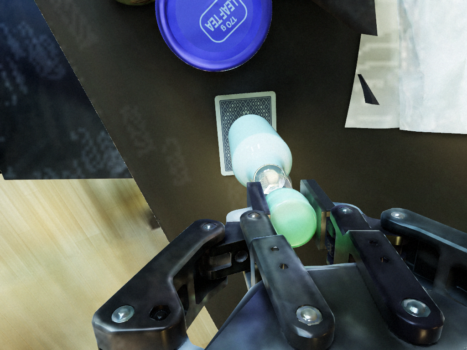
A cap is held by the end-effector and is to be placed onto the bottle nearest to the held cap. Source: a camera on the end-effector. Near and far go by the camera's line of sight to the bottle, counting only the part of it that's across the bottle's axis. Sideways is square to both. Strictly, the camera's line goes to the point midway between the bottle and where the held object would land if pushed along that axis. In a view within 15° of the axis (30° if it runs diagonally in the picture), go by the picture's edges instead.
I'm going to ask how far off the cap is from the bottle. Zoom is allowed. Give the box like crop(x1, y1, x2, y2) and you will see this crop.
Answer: crop(230, 150, 330, 250)
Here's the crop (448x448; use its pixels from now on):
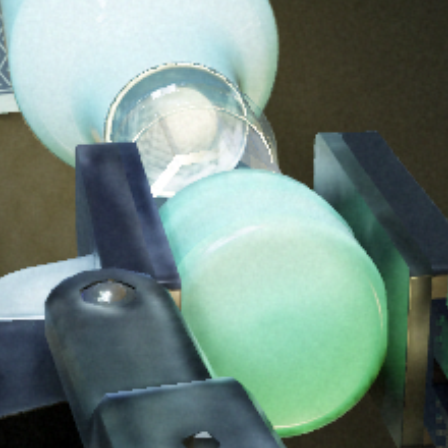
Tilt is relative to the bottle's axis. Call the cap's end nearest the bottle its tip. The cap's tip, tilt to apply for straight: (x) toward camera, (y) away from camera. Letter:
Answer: x
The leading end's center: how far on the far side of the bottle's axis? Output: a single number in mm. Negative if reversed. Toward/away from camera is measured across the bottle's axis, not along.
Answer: -1.9
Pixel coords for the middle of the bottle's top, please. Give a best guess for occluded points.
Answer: (214, 217)
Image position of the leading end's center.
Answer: (241, 273)
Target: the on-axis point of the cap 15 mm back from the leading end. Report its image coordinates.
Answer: (267, 315)
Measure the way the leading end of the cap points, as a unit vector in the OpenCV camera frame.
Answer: [-0.02, -0.19, 0.98]
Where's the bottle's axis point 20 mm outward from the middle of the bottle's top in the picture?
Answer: (246, 288)
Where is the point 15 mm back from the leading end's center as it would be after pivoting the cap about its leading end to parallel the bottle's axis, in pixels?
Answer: (270, 336)
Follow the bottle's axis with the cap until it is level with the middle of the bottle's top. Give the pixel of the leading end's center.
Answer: (211, 205)
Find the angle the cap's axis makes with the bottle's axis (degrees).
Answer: 10
